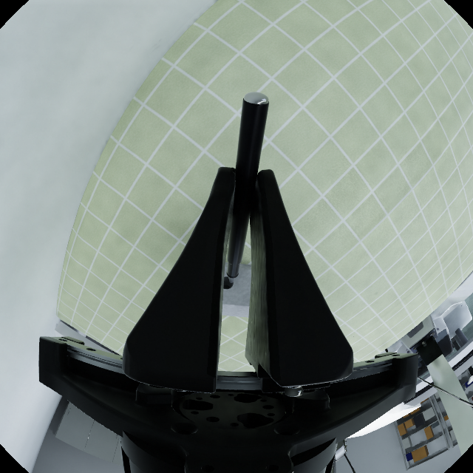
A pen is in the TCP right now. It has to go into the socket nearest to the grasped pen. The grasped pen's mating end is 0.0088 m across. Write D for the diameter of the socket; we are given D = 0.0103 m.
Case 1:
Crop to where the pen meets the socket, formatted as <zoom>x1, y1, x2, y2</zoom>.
<zoom>180, 240, 280, 340</zoom>
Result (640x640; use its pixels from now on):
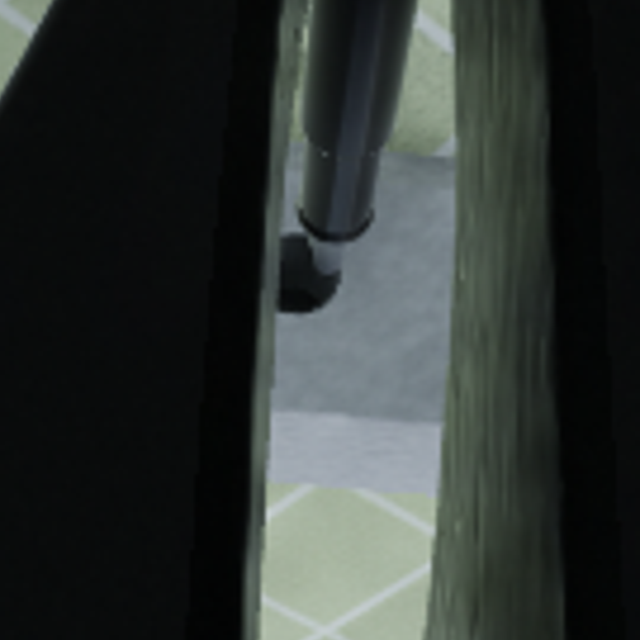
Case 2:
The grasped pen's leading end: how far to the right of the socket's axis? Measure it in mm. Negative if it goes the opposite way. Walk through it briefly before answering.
Leading end at (327, 262), socket at (296, 273)
Gap along the axis ≈ 11.6 mm
Pushed straight in, it lands at (321, 296)
Its miss has a component of 28.7 px right
Scale that way ≈ 7.84 px/mm
Offset = 28.7 / 7.84 = 3.7 mm
Answer: 3.7
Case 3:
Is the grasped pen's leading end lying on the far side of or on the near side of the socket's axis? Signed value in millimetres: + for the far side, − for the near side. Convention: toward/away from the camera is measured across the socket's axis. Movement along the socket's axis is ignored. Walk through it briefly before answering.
Leading end at (327, 262), socket at (296, 273)
Gap along the axis ≈ 11.6 mm
Pushed straight in, it lands at (321, 296)
Its miss has a component of 19.2 px to the near side
Scale that way ≈ 7.23 px/mm
Offset = 19.2 / 7.23 = 2.7 mm
Answer: -2.7
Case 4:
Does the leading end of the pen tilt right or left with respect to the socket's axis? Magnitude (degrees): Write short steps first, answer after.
Leading end at (327, 262)
50 mm back along its center line: (357, 43)
If it were straight, that would be at (364, 48)
The difference has a component of 6.9 px left
At about 11.3 px/mm, that's 6.9 / 11.3 = 0.6 mm
Its rear end leans asin(0.6 / 50) = 1° that way, so its leading end points right
Answer: 1° right
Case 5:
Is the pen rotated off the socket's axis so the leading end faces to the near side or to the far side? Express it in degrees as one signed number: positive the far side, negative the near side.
0
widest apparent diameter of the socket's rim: 81 px
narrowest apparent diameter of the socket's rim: 74 px
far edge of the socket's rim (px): (301, 237)
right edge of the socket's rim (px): (336, 279)
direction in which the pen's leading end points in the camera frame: [-0.07, 0.57, 0.82]
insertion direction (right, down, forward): [-0.08, 0.56, 0.83]
